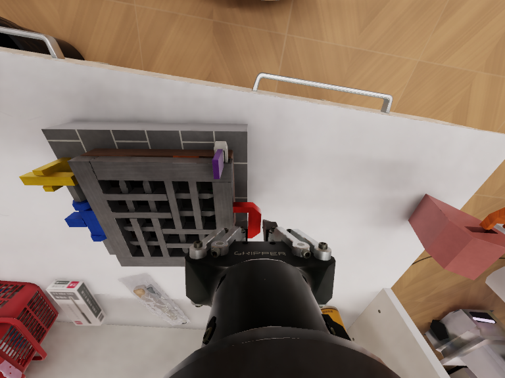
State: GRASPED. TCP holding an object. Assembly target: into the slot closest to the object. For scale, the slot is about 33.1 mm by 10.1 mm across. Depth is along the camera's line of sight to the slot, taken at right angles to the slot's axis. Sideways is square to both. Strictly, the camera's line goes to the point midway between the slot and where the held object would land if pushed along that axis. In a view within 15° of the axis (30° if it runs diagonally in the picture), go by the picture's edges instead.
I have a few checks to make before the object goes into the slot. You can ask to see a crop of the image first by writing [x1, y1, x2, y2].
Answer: [405, 190, 505, 290]
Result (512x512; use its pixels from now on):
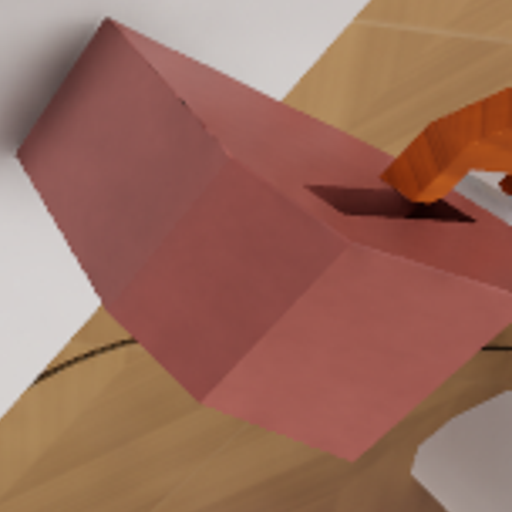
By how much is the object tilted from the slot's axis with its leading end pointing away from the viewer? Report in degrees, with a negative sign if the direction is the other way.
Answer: 0
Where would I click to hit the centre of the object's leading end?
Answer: [464, 196]
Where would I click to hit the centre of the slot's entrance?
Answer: [388, 203]
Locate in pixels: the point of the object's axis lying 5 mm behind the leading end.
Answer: [481, 179]
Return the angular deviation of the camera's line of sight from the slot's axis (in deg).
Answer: 68
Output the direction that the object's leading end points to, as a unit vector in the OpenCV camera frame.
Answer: [-0.09, 0.85, 0.52]
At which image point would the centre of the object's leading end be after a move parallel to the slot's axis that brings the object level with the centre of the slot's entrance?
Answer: [439, 222]
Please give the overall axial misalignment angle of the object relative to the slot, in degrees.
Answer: 1
